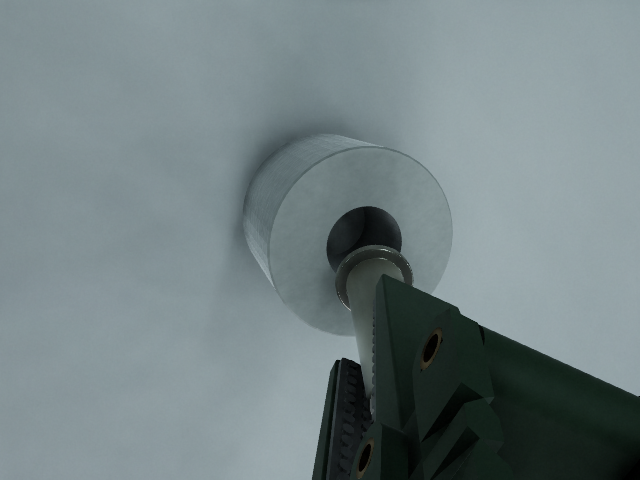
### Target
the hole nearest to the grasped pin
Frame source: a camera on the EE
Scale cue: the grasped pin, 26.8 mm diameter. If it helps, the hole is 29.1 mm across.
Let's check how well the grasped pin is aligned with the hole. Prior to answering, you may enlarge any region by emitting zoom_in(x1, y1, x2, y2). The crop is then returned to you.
zoom_in(250, 160, 460, 370)
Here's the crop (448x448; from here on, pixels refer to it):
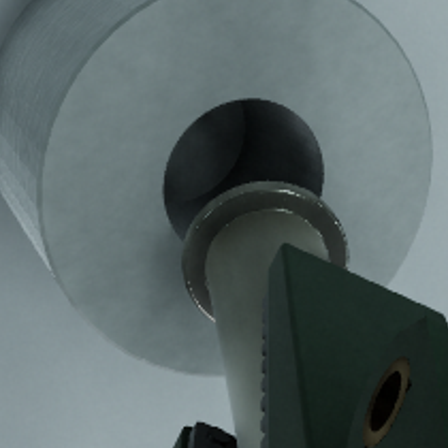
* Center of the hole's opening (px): [245, 182]
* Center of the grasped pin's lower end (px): [263, 255]
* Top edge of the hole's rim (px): [246, 98]
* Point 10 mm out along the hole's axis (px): [267, 199]
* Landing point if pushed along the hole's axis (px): [238, 233]
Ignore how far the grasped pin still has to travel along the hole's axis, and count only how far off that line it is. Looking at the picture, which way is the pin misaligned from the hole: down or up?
Down
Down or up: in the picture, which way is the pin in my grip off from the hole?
down
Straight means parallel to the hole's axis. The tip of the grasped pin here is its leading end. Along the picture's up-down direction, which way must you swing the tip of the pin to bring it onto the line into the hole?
Downward
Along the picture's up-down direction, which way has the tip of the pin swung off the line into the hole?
Upward
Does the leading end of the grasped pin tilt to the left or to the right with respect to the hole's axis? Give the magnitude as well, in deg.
Right, 14°
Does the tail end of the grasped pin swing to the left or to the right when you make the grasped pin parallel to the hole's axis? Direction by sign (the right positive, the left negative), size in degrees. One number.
+14
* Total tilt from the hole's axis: 16°
